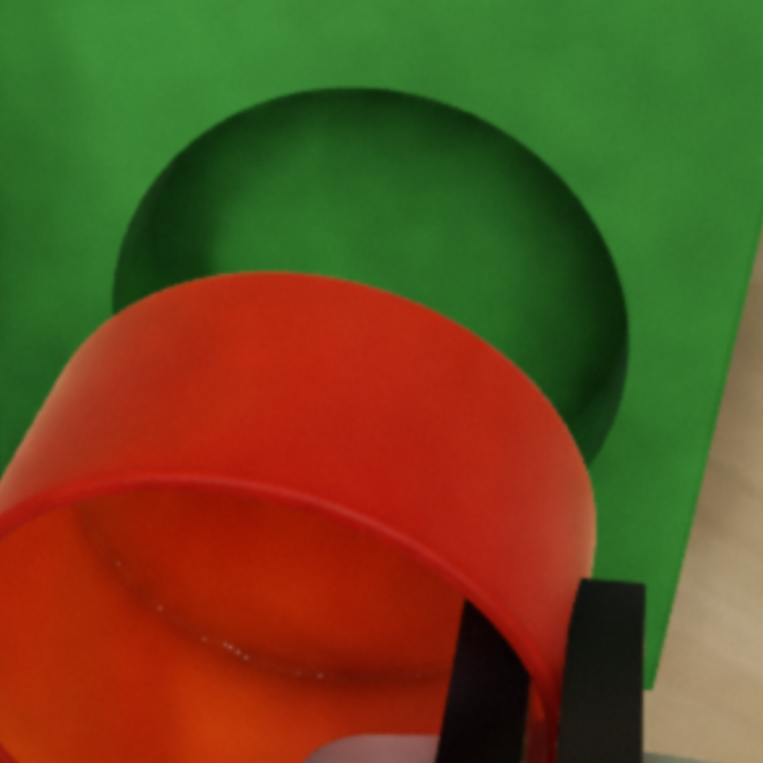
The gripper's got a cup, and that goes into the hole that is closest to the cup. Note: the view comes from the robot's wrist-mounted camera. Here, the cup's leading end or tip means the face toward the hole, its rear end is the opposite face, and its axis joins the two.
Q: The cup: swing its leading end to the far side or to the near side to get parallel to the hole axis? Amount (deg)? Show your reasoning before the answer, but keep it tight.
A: If it were straight, the cup would be seen about 32° from end-on
It's seen about 45° from end-on
Its rear end leans 45 - 32 = 13° to the far side, so its leading end points to the near side
Final answer: Far side, 13°

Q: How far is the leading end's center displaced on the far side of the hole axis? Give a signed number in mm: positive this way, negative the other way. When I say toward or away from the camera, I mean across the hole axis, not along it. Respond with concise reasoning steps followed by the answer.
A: Leading end at [323, 487], hole at [367, 343]
Gap along the axis ≈ 31.4 mm
Pushed straight in, it lands at [367, 364]
Its miss has a component of 19.5 px to the far side
Scale that way ≈ 7.01 px/mm
Offset = 19.5 / 7.01 = 2.8 mm
Final answer: 2.8
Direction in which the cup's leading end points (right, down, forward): [0.16, -0.67, 0.72]
